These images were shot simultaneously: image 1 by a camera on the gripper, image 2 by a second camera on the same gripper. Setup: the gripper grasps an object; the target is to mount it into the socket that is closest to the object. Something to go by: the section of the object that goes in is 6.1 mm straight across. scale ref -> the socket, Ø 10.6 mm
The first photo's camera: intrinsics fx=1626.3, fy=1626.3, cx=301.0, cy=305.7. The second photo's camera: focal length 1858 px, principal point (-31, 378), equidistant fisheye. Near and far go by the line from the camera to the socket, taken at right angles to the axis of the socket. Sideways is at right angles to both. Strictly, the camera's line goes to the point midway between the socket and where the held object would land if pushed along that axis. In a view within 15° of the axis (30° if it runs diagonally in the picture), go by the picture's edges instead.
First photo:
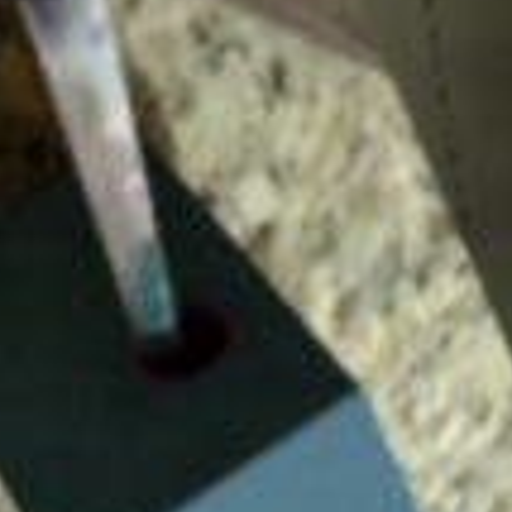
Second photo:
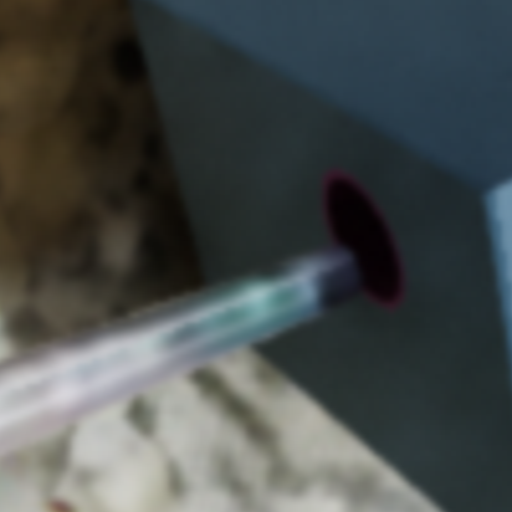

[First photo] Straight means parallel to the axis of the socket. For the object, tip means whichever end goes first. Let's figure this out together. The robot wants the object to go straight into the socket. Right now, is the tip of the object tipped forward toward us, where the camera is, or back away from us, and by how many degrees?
Back away from us, 5 degrees.
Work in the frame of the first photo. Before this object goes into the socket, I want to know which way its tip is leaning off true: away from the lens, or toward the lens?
Away from the lens
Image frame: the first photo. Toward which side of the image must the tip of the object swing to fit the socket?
Right
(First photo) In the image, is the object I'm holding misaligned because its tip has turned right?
No
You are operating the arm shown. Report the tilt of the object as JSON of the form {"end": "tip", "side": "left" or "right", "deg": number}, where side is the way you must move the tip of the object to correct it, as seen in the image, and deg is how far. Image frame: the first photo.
{"end": "tip", "side": "right", "deg": 9}
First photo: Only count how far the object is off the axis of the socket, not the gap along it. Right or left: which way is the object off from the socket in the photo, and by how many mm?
Left, 2.4 mm
